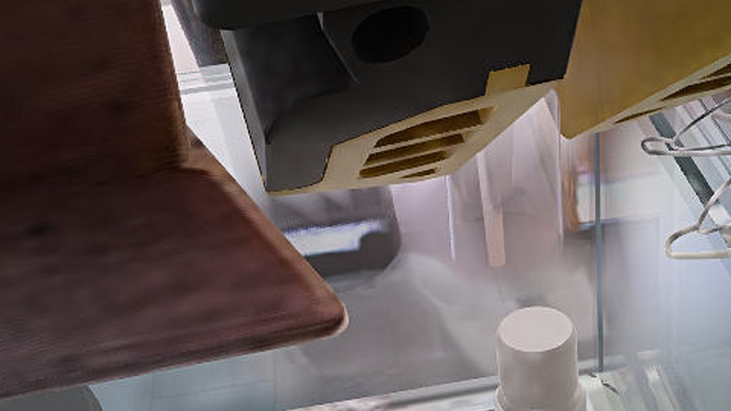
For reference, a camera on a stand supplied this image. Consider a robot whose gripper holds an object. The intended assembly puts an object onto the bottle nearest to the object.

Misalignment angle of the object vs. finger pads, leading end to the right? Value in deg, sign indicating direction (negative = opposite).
0
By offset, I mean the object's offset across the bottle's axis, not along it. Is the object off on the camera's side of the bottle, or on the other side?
the camera's side
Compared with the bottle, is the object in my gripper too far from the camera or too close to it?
It's too close to the camera.
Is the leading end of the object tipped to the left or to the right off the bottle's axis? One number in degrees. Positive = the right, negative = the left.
-1
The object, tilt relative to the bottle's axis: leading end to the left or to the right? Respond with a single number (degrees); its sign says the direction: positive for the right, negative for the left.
-1
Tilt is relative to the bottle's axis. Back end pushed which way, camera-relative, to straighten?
Away from the camera.
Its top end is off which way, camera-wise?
Toward the camera.
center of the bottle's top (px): [535, 328]
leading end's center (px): [507, 244]
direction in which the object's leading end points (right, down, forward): [0.06, 0.79, 0.61]
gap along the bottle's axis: 18.2 mm
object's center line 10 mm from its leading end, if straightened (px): [502, 185]
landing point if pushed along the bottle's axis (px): [514, 342]
